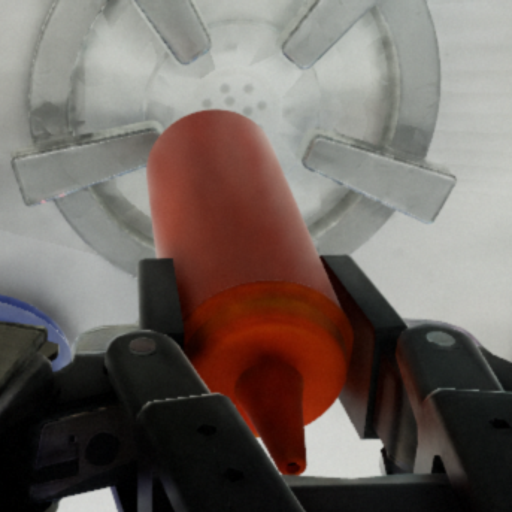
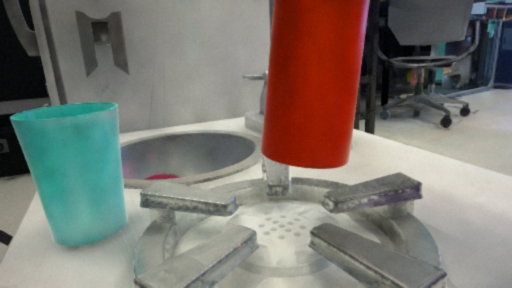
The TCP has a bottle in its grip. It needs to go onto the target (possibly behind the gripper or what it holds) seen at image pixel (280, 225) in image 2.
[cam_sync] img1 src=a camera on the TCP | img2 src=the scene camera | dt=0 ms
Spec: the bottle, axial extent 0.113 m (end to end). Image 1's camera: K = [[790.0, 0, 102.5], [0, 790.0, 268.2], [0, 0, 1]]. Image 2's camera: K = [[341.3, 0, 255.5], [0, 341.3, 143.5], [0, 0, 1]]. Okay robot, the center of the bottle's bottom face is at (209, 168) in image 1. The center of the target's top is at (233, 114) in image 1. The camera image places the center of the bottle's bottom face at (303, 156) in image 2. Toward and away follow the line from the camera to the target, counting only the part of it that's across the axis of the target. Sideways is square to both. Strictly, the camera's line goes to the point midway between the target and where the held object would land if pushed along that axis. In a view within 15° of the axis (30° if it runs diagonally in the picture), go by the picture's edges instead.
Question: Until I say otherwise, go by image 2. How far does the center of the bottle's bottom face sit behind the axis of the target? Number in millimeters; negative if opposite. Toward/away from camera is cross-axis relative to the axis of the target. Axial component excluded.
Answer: -7.1

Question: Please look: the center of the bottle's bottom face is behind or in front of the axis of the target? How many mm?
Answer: In front, 7.1 mm

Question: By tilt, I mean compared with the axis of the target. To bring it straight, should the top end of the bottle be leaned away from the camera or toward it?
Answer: Lean it 4 degrees toward the camera.

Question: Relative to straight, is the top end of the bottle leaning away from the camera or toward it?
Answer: It leans 4 degrees away from the camera.

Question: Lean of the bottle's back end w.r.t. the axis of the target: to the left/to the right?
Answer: Right

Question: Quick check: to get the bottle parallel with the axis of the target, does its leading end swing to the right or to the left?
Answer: Right
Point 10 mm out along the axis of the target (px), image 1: (238, 122)
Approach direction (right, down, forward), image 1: [0.02, -0.40, 0.91]
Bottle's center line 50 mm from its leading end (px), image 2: (318, 28)
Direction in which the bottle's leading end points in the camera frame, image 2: [-0.08, 0.97, 0.22]
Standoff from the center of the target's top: 35.5 mm
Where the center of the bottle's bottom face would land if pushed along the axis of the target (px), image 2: (305, 234)
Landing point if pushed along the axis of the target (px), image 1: (198, 136)

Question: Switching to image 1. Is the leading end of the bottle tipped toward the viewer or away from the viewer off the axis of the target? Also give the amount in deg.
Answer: Toward, 8°

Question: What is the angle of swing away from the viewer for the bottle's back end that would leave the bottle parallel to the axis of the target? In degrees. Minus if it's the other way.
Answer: -8

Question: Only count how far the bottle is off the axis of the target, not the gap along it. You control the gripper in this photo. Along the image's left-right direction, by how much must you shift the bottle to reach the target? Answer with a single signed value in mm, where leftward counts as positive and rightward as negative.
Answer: -12.9 mm

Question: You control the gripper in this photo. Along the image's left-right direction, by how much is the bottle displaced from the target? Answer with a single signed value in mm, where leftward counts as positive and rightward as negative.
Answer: +12.9 mm
